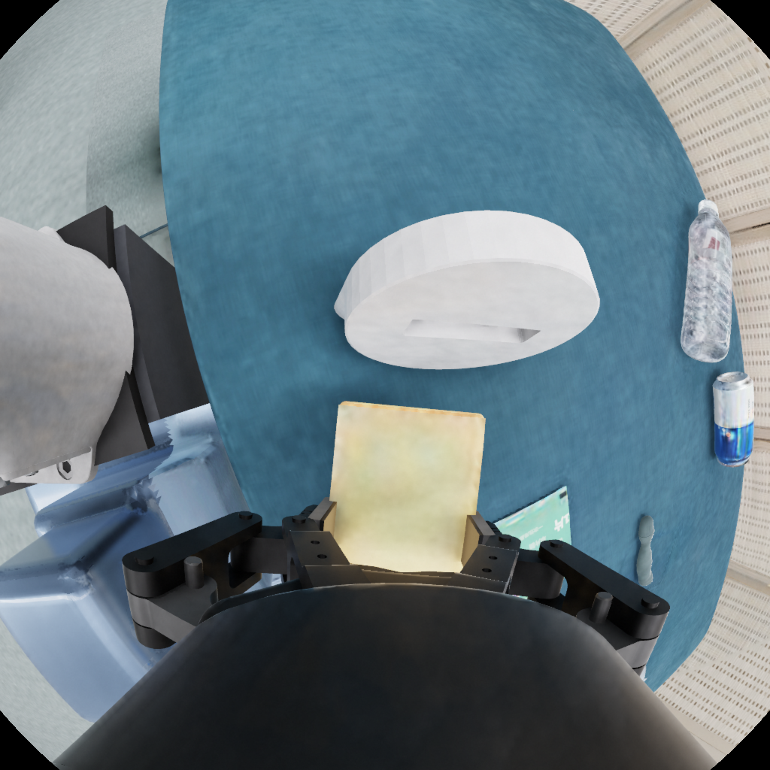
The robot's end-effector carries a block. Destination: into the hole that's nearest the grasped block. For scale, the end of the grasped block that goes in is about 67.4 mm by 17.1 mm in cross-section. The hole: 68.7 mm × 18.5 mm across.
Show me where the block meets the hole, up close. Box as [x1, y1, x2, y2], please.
[160, 310, 560, 710]
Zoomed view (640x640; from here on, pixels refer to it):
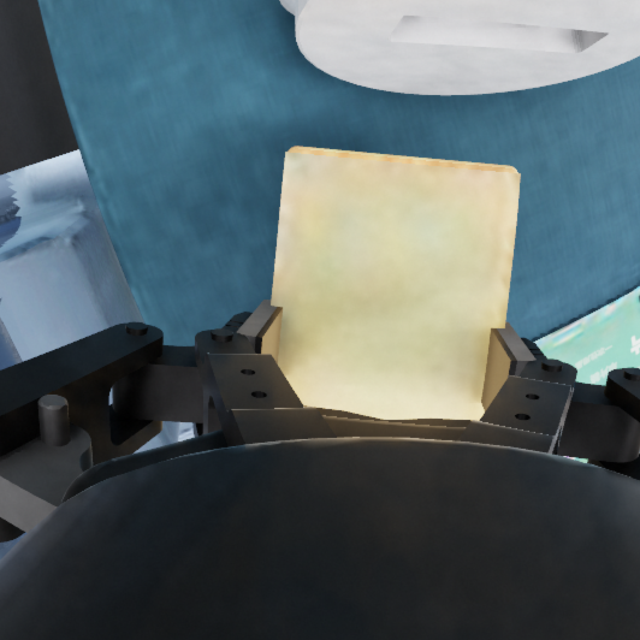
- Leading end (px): [404, 155]
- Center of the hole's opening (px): [503, 36]
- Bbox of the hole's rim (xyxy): [385, 15, 610, 53]
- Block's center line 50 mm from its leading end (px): [386, 321]
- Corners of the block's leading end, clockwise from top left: [289, 141], [518, 164], [507, 166], [298, 146]
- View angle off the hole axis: 68°
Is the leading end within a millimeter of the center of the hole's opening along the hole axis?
No
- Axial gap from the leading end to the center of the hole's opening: 32.6 mm
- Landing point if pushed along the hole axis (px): [396, 52]
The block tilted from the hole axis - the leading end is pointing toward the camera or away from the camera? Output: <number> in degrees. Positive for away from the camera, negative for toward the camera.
-6
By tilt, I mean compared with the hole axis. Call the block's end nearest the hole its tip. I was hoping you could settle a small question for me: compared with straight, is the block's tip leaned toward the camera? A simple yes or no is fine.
Yes
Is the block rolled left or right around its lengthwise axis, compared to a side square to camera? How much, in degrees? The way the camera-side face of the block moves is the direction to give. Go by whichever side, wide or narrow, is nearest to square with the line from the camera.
Right, 1°
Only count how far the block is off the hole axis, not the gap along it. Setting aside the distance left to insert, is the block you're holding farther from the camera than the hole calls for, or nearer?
Farther
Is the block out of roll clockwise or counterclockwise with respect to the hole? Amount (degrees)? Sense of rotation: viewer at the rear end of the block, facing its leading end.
Counterclockwise, 16°
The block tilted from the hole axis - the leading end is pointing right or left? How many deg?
Right, 10°
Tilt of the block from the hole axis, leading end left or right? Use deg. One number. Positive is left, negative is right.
-10
